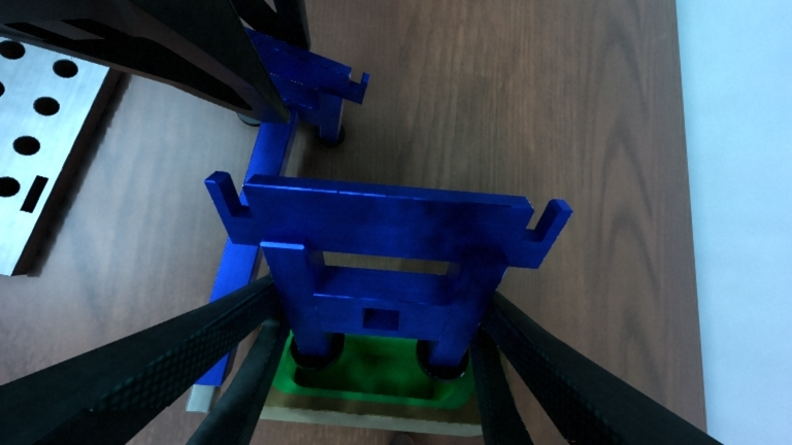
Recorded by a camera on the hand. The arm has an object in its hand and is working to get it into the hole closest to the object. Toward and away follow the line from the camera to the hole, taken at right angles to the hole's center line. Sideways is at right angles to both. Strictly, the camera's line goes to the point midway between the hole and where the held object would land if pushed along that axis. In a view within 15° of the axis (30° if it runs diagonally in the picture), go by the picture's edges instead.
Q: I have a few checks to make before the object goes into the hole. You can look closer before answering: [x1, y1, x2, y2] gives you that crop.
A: [200, 85, 560, 445]
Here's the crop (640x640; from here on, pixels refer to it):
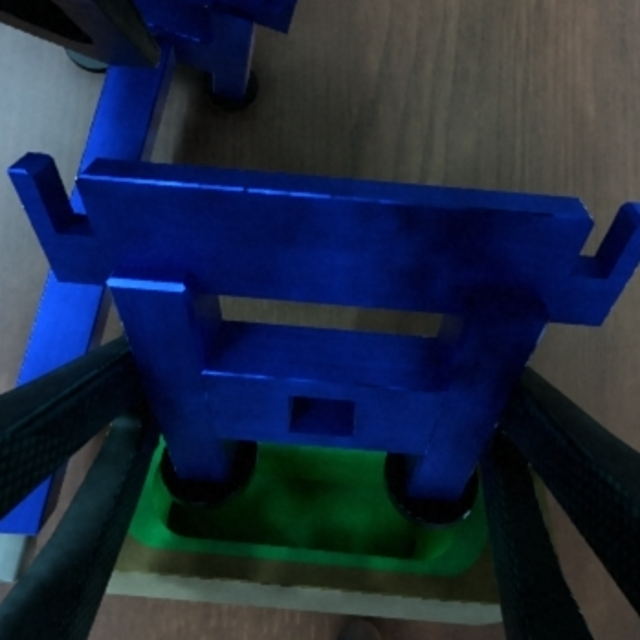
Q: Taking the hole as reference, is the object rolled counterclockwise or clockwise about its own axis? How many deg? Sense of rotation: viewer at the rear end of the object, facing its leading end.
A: Clockwise, 1°
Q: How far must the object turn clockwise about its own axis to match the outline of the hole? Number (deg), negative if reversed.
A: -1
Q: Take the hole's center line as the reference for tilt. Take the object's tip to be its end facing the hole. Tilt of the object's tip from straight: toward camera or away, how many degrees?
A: Toward, 5°
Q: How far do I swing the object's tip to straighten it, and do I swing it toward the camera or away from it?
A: 5°, away from the camera
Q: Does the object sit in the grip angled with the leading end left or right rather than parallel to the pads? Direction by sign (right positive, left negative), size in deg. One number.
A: 0
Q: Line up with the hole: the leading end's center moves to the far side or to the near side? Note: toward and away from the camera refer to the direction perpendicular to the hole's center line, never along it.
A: Near side
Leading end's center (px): x=320, y=470
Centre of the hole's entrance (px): x=312, y=490
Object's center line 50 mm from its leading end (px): x=328, y=335
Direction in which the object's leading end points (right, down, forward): [-0.07, 0.77, 0.63]
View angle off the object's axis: 25°
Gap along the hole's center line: 9.5 mm
